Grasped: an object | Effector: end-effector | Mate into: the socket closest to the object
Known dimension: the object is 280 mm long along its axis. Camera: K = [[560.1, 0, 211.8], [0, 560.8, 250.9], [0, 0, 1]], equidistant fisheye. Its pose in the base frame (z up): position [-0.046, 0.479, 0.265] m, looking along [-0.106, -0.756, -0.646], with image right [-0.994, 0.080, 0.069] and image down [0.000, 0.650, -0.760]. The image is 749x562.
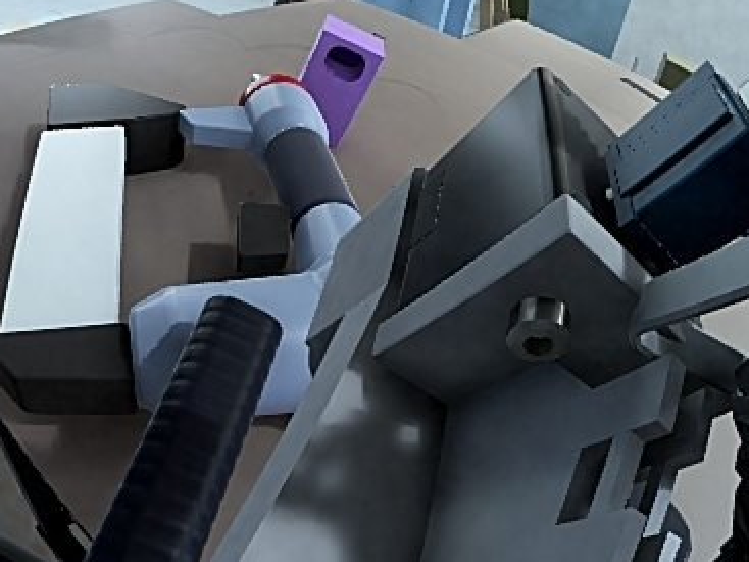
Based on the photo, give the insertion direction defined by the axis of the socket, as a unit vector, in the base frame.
[-0.32, -0.95, 0.00]

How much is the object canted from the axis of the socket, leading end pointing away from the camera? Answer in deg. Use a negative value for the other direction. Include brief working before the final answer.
Leading end at (242, 320)
50 mm back along its center line: (194, 439)
If it were straight, that would be at (206, 440)
The difference has a component of 3.2 px further from the camera
At about 1.7 px/mm, that's 3.2 / 1.7 = 1.9 mm
Its rear end leans asin(1.9 / 50) = 2° that way, so its leading end points nearer to the camera
Answer: -2

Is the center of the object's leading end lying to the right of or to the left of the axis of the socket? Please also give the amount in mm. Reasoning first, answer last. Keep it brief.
Leading end at (242, 320), socket at (344, 63)
Gap along the axis ≈ 283.1 mm
Pushed straight in, it lands at (317, 55)
Its miss has a component of 28.5 px to the left
Scale that way ≈ 1.3 px/mm
Offset = 28.5 / 1.3 = 21.9 mm
Answer: left, 21.9 mm

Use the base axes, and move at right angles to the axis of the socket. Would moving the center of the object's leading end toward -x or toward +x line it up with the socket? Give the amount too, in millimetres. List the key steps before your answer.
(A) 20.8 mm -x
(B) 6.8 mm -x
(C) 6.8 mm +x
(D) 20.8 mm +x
Move to the right ≈ 21.9 mm, along [-0.95, 0.32, -0.01]
Move further from the camera ≈ 2.2 mm, along [0.01, 0.00, -1.00]
x: 21.9 × -0.95 + 2.2 × 0.01 = -20.8 mm
Answer: A

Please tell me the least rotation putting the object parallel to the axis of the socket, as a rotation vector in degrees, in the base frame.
[2, -1, 4]

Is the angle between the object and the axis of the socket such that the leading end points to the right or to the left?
right

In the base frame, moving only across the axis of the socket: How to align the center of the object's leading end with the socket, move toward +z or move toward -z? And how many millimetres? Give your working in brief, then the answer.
Move to the right ≈ 21.9 mm, along [-0.95, 0.32, -0.01]
Move further from the camera ≈ 2.2 mm, along [0.01, 0.00, -1.00]
z: 21.9 × -0.01 + 2.2 × -1.0 = -2.4 mm
Answer: -z, 2.4 mm

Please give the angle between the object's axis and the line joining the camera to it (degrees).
50 degrees

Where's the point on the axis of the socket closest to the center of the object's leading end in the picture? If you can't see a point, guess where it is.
(302, 339)
